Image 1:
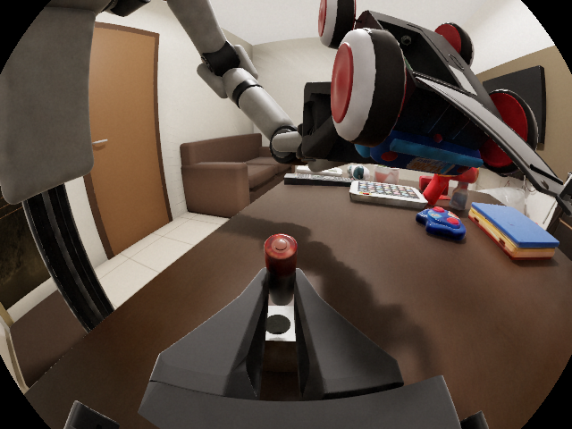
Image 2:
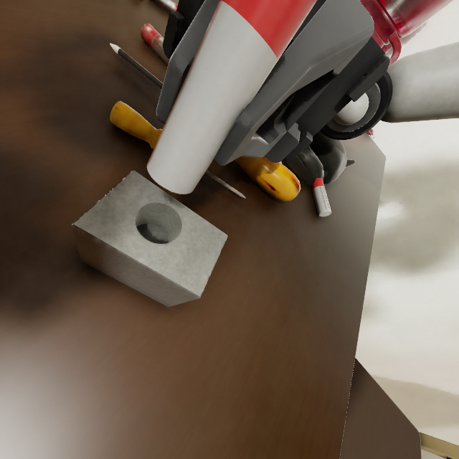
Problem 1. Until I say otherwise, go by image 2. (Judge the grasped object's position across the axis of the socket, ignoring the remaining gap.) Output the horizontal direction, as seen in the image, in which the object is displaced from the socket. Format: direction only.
left

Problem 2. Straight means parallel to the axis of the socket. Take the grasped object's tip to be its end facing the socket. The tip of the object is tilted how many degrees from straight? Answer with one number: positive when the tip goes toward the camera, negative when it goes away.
+21°

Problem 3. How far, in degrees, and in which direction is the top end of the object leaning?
2° to the right
